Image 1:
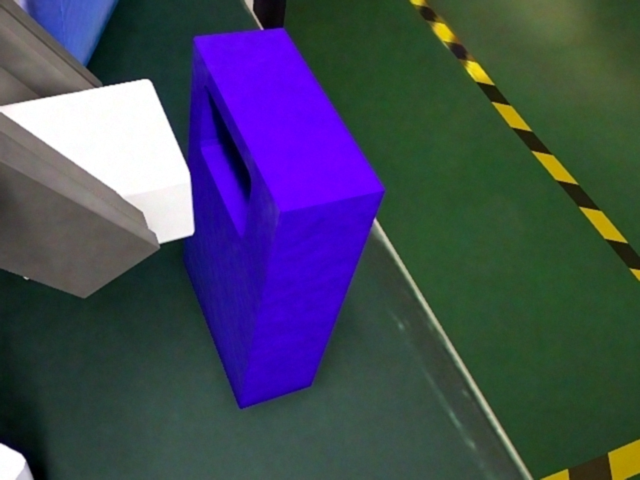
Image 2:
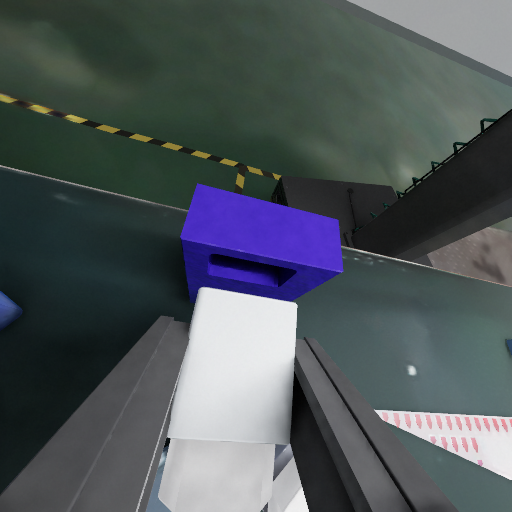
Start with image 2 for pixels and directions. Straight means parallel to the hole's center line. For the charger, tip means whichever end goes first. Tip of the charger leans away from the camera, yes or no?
No

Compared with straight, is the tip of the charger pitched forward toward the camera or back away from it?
The tip is pitched forward toward the camera.

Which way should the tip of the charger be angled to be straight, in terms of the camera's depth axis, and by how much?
Away from the camera, 5°

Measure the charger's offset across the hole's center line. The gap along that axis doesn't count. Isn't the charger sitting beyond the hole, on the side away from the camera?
No

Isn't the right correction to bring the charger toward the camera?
No

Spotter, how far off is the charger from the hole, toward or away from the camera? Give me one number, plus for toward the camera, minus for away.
+4.5 mm
